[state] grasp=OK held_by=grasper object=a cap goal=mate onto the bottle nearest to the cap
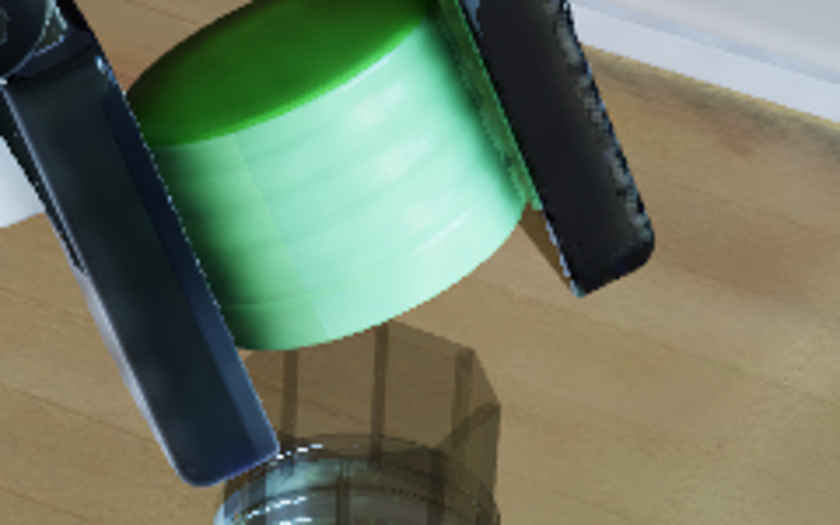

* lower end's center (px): [367, 256]
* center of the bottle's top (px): [364, 389]
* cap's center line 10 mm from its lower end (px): [313, 141]
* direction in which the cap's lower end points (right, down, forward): [0.38, 0.84, 0.40]
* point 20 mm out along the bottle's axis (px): [376, 161]
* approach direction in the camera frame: [-0.06, 0.84, 0.55]
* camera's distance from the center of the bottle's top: 33.4 cm
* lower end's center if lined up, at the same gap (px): [371, 255]
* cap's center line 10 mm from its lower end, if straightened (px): [373, 140]
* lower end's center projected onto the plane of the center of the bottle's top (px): [360, 390]

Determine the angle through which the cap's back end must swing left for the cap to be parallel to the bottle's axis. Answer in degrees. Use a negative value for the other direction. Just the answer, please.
-26

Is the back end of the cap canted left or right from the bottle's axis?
left

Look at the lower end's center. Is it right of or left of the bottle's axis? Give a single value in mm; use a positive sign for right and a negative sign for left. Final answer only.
0

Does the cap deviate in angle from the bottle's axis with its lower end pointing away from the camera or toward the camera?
toward

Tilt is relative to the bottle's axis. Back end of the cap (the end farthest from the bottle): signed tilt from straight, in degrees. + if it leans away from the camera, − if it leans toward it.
8°
